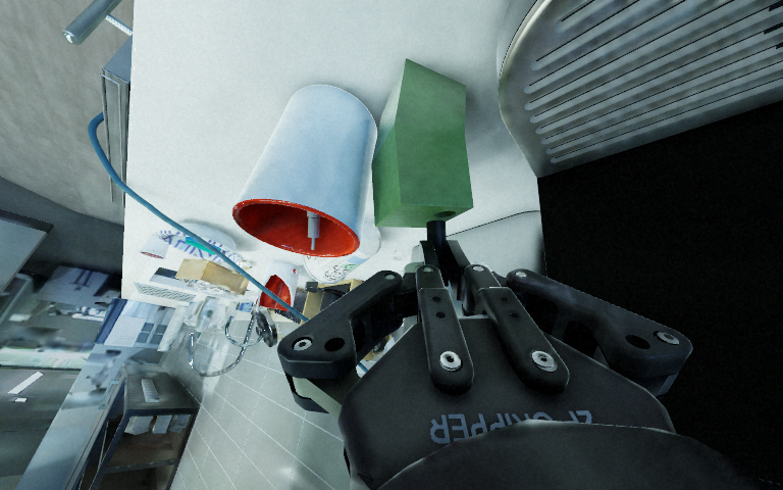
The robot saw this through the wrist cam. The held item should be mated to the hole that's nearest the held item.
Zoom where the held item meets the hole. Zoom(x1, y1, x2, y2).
zoom(370, 180, 480, 290)
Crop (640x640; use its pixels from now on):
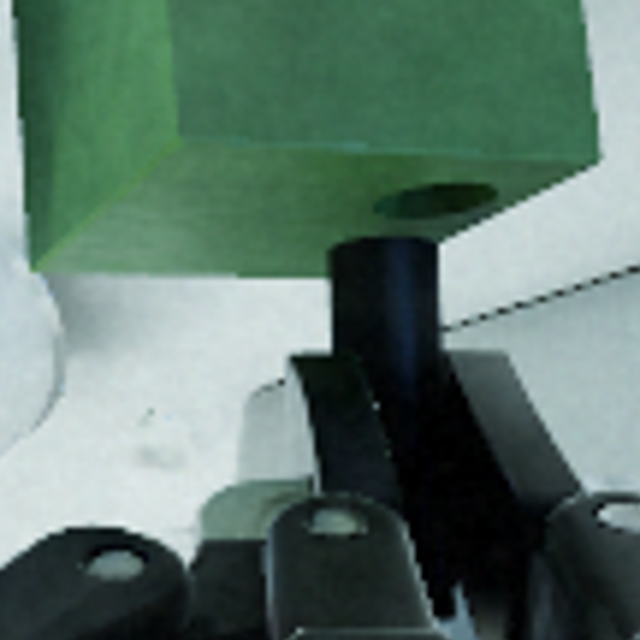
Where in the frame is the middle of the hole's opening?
(434, 201)
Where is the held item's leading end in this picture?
(382, 248)
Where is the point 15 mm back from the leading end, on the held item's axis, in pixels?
(387, 378)
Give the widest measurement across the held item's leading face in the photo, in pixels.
112
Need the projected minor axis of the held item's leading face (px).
26
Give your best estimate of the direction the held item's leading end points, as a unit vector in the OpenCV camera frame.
[-0.01, -0.99, 0.15]
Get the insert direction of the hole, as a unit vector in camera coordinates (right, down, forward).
[-0.07, -0.98, 0.17]
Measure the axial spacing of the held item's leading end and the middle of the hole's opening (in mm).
3
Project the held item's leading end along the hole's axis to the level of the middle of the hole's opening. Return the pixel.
(379, 220)
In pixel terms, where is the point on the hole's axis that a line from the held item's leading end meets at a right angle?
(437, 230)
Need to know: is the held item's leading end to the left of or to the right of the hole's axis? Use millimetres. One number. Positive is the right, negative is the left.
-6
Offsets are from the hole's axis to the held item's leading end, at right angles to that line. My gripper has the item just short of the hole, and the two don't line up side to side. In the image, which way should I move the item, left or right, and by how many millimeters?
Right, 6 mm
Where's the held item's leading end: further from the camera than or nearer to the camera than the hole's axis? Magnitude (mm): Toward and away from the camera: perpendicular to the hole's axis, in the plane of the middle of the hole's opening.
Can't tell exactly from this view: probably between 0 mm and 11 mm further. I'd look again from closer, or from another side.
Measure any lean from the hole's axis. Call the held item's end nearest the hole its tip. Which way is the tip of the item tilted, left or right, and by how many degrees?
Right, 3.2 degrees
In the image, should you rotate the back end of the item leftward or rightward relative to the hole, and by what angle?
Rightward, 3.2°
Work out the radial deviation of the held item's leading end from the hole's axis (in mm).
8
